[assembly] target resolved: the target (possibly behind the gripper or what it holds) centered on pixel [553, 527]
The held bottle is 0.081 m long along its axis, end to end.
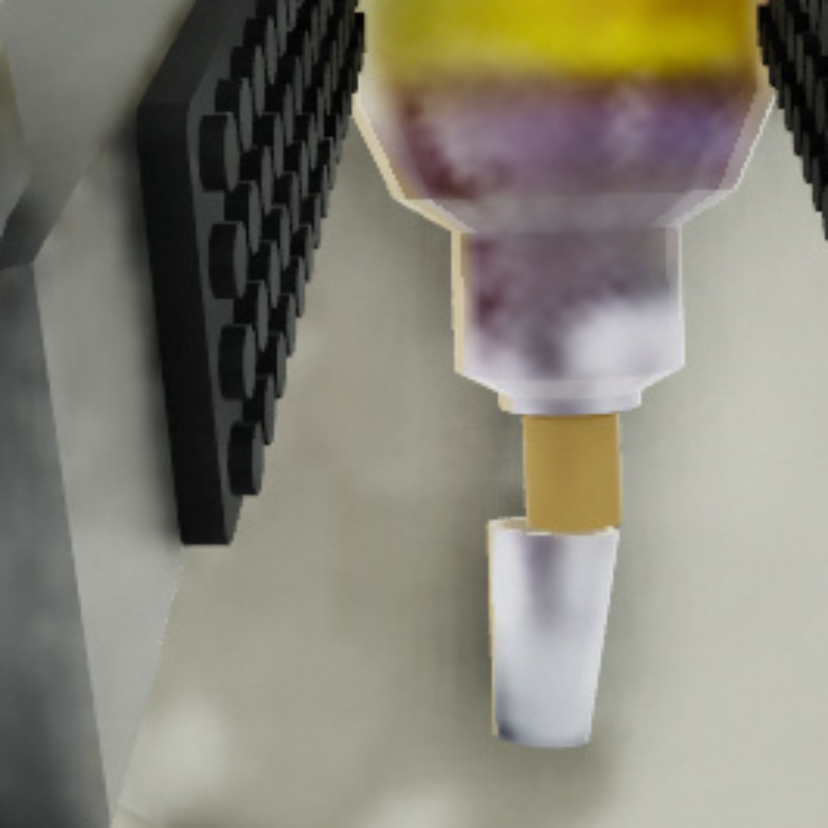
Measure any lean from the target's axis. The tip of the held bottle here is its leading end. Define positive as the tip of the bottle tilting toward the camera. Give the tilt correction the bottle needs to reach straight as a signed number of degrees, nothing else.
4
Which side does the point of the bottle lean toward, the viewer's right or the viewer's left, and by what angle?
The viewer's right, 5°
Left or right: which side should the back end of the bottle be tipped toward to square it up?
Right
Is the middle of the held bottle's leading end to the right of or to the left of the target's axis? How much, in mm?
right, 1.7 mm
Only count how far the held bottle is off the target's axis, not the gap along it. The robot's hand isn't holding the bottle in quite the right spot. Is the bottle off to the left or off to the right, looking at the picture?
It's off to the right.
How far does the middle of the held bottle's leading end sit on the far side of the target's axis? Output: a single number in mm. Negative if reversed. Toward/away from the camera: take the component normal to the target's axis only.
-8.4
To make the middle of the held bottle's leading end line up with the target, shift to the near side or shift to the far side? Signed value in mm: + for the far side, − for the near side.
8.4
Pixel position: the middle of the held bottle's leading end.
(574, 521)
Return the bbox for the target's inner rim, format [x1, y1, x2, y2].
[500, 520, 607, 535]
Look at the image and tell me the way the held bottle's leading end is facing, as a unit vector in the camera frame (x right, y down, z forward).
[0.03, 1.00, -0.02]
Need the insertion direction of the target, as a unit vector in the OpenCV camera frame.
[-0.06, 0.99, -0.09]
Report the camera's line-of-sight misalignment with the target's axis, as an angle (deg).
83°
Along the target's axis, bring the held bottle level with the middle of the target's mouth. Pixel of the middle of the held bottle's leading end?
(573, 543)
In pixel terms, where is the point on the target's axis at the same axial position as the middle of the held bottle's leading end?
(554, 507)
